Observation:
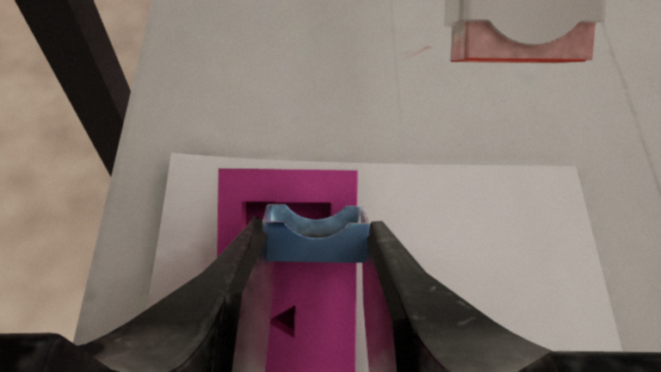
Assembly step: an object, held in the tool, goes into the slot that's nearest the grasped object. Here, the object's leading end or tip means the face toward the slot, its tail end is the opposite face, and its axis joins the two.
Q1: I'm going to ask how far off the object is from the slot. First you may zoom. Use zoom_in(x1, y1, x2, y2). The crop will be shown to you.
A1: zoom_in(200, 50, 450, 300)
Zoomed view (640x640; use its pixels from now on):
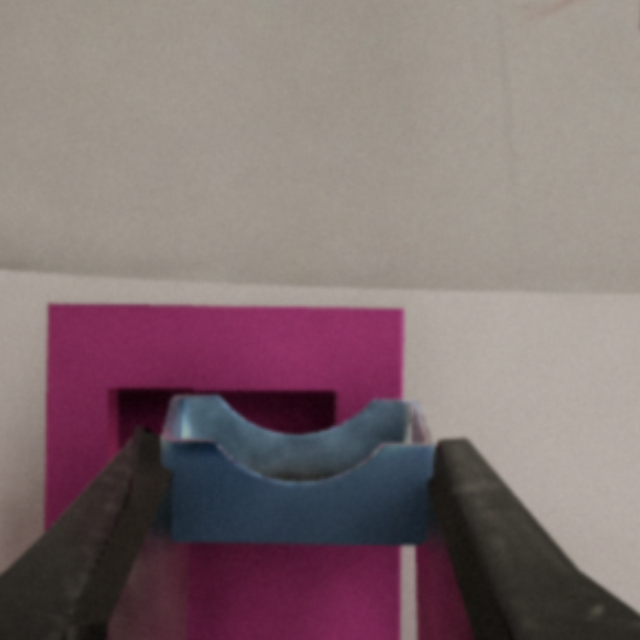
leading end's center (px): [295, 443]
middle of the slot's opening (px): [222, 438]
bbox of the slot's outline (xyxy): [106, 388, 337, 487]
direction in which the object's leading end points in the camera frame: [-0.04, -0.22, 0.97]
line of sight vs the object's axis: 16°
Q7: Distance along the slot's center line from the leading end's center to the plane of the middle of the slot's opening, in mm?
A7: Unclear when looking along the axis: roughly 3 to 21 mm. A side view would help.
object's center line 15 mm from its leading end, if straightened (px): [295, 451]
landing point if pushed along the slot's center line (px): [295, 436]
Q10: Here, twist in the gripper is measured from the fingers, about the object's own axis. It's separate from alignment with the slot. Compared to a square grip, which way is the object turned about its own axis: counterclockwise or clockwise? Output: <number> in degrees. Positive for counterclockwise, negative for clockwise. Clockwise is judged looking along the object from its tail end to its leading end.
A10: -1
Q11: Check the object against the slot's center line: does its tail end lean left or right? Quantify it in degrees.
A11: right, 1°
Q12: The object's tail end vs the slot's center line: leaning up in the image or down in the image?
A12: down
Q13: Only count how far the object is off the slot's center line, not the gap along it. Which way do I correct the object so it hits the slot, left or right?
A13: left
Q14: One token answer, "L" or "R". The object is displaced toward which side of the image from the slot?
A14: R
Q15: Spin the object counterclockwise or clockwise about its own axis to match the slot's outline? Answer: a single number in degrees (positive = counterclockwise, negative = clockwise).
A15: 1
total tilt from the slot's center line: 14°
